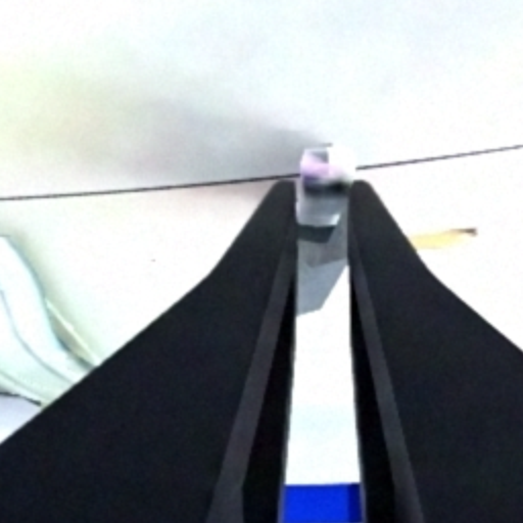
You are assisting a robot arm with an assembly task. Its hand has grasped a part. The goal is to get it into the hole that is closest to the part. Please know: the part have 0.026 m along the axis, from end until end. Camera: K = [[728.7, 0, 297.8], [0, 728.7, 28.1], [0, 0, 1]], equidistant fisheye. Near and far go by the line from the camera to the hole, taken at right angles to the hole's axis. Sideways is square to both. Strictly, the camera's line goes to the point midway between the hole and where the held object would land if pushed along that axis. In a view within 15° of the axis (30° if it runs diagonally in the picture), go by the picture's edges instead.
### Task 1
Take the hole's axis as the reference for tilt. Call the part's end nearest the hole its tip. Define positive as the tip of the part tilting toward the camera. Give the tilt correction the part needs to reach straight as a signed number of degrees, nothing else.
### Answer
15.8

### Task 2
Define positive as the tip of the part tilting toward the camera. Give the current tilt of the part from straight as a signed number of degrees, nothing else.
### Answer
-15.8

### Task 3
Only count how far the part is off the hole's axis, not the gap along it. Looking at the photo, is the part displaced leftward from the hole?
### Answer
Yes

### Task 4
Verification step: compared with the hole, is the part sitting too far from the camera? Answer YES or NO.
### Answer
YES

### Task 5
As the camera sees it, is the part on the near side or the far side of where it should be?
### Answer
the far side

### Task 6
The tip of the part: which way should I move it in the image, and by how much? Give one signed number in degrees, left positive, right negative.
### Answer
2.9°
